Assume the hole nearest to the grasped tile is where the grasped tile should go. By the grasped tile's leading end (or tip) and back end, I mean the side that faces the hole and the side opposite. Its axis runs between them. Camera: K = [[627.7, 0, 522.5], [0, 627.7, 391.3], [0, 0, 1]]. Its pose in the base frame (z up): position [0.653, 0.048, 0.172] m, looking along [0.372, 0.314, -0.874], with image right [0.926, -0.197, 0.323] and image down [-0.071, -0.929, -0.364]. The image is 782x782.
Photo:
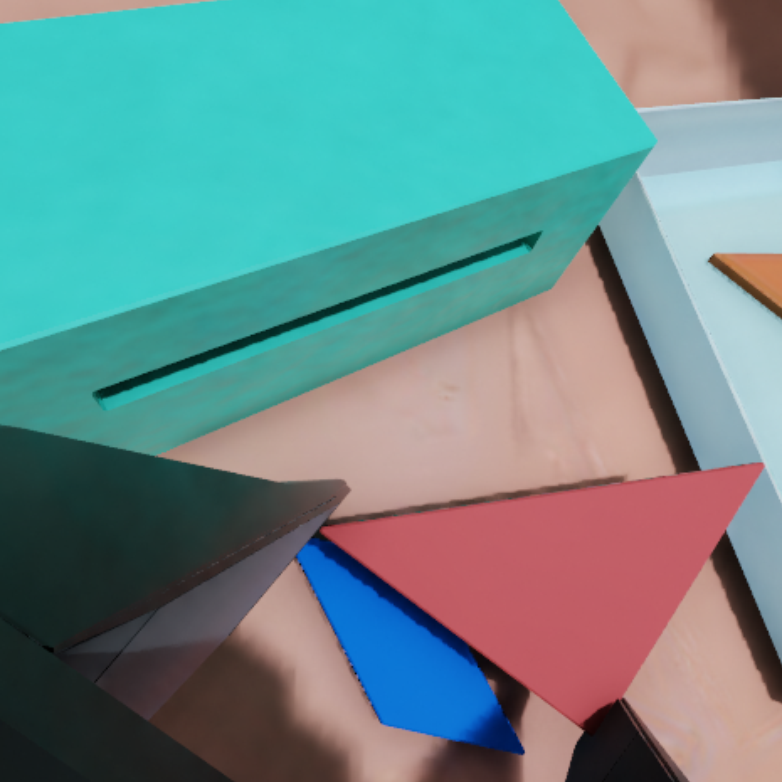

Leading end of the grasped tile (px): (558, 491)
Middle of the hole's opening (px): (354, 308)
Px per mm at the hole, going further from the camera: 2.2
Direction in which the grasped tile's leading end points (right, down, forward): [-0.13, -0.98, 0.12]
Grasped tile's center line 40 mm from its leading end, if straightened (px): (678, 689)
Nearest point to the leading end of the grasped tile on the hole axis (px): (486, 536)
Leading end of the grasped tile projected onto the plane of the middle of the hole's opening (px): (427, 274)

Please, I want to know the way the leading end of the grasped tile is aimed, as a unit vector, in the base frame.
[-0.01, 0.98, 0.21]

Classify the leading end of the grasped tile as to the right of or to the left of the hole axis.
Right

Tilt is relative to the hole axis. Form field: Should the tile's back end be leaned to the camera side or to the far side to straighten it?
The back end should be leaned 4° to the camera side.

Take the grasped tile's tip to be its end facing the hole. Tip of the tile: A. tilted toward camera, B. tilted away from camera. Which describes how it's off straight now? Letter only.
A

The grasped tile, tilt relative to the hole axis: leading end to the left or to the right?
Right

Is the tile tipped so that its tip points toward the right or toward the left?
Its tip points toward the right.

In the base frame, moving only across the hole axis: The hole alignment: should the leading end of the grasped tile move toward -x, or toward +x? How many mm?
-x, 14.2 mm

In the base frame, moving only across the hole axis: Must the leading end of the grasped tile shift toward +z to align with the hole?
No

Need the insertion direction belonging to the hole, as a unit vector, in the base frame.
[-0.36, 0.93, 0.00]

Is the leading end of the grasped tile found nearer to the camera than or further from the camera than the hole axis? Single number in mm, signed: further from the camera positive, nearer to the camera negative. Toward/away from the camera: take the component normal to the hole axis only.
2.6

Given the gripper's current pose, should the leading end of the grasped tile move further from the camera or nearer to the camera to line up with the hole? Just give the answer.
Nearer

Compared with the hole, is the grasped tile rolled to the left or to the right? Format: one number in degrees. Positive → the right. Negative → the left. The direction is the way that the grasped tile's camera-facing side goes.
-11
